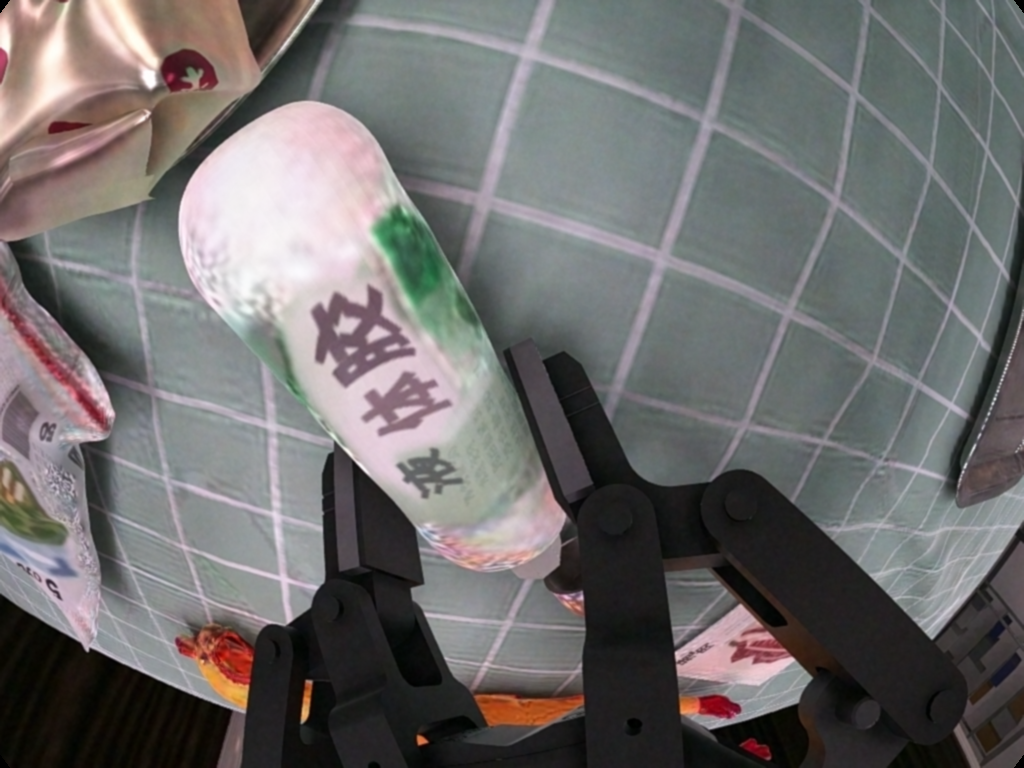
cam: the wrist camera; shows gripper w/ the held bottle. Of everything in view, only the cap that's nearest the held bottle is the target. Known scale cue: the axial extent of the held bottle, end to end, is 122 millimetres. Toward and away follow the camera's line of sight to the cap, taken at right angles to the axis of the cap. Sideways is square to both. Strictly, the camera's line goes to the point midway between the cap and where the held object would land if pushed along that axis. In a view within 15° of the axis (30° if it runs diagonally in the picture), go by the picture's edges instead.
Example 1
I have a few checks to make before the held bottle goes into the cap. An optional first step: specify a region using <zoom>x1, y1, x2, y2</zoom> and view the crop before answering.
<zoom>320, 310, 650, 640</zoom>
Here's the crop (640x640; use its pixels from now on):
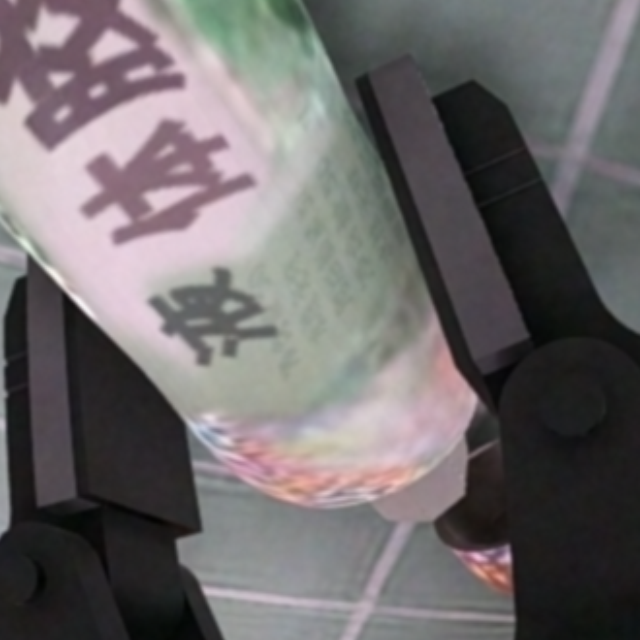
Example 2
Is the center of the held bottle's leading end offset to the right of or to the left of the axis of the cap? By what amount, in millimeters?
Left, 7.3 mm
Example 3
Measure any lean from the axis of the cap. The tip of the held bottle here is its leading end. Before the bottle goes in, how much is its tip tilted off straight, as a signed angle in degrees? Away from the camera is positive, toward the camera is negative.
+9°
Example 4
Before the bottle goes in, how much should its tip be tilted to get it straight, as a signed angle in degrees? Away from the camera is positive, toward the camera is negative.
-9°
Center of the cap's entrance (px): (496, 493)
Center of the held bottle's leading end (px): (420, 469)
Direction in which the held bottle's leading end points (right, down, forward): [0.41, 0.72, 0.56]
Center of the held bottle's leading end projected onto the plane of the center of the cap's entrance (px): (454, 514)
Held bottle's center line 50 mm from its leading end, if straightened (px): (242, 217)
